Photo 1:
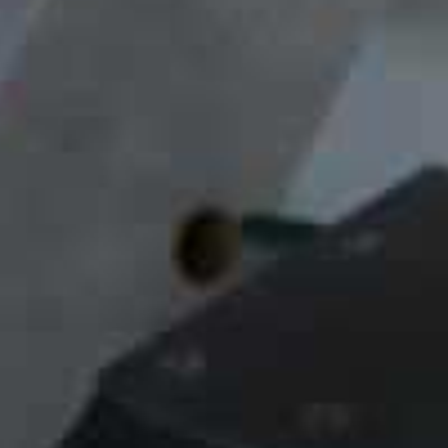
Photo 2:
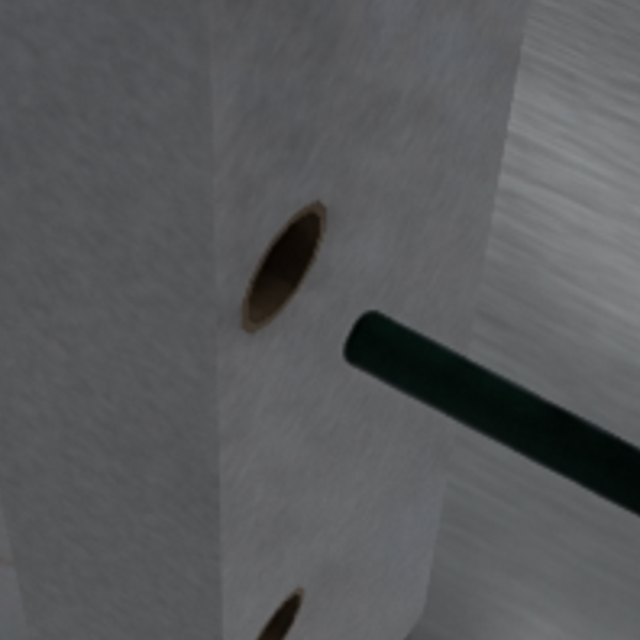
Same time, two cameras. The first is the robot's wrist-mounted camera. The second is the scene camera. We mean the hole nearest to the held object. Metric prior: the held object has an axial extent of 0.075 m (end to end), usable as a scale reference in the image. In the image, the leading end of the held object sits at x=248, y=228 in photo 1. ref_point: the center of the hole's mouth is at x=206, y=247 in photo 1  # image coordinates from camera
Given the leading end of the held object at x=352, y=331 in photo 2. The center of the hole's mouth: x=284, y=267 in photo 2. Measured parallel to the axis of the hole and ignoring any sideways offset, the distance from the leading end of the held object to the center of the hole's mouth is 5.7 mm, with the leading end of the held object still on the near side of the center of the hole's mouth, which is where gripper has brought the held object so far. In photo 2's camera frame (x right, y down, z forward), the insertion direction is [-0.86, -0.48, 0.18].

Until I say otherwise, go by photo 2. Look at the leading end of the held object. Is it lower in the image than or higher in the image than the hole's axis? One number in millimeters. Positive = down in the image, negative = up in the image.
1.7

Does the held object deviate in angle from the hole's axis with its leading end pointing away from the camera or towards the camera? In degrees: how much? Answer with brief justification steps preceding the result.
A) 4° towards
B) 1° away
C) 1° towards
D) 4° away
If it were straight, the held object would be seen about 74° from end-on
It's seen about 78° from end-on
Its tail end leans 78 - 74 = 4° away from the camera, so its leading end points towards the camera
=> A

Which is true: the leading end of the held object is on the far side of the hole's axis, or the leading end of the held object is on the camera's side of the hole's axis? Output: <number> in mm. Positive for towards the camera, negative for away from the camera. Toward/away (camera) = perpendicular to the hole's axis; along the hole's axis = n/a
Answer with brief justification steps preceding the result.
Photo 2: leading end at x=352, y=331, hole at x=284, y=267
Photo 1: leading end at x=248, y=228, hole at x=206, y=247
Let g be the gap along the axis, d the offset away from photo 2's camera, and s the offset downward in photo 2
s ≈ 1.7 mm
In photo 2 it looks 6.5 mm out along the axis: 0.95 g + 0.32 d = 6.5
In photo 1 it looks -3.8 mm across the axis (down is positive): -0.92 d - 0.4 s = -3.8
Solving: g = 5.7 mm, d = 3.4 mm
=> -3.4
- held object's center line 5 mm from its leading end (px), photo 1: x=276, y=235
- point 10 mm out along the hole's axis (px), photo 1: x=259, y=267
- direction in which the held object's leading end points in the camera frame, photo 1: [-0.70, -0.15, 0.70]
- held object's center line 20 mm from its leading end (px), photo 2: x=591, y=466
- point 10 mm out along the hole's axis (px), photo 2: x=403, y=333
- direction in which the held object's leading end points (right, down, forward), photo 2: [-0.87, -0.49, 0.11]
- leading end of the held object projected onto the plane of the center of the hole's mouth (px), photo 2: x=286, y=295
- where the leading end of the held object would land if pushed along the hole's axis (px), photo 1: x=218, y=218
